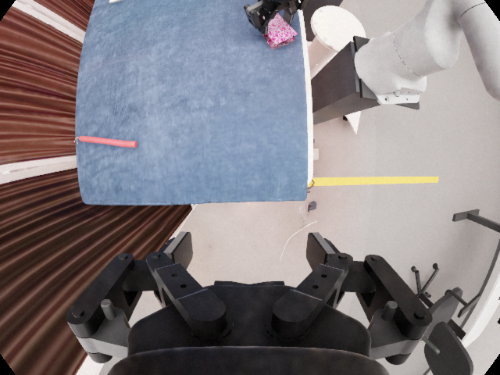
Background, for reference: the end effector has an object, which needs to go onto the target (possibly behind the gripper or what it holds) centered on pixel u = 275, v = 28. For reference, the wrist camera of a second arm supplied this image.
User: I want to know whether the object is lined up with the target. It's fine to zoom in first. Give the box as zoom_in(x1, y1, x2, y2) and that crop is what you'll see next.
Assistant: zoom_in(230, 0, 330, 100)
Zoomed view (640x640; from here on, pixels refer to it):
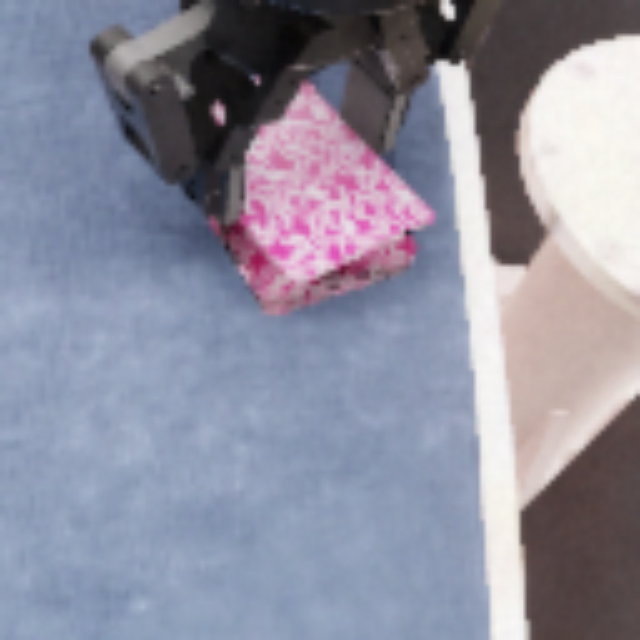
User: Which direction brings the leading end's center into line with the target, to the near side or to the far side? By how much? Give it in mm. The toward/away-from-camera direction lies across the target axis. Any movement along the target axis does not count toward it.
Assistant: Unclear from this view: probably between 8 mm to the near side and 3 mm to the far side. A closer look or another angle would help.
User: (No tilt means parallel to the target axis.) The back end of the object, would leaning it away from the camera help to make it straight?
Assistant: No
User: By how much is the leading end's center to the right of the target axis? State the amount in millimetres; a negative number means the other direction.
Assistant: 0
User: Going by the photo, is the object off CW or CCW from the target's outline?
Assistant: It's off 10° CCW.
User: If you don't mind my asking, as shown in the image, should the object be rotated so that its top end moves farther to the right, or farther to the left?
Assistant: Its top end should move 6° farther to the right.
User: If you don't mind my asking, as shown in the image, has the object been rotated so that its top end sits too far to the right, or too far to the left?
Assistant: Its top end sits 6° too far to the left.
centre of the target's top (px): [290, 180]
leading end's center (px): [293, 172]
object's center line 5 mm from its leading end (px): [293, 164]
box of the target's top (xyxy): [160, 74, 422, 298]
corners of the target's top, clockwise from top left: [160, 116], [307, 74], [422, 253], [271, 298]
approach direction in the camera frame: [-0.02, -0.19, 0.98]
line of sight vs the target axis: 34°
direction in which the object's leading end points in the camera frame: [0.06, -0.08, 0.99]
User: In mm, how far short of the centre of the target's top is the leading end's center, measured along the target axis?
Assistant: Can't tell exactly at this size: probably 0 to 34 mm. A closer look would settle it.
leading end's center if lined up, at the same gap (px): [293, 171]
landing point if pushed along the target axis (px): [290, 181]
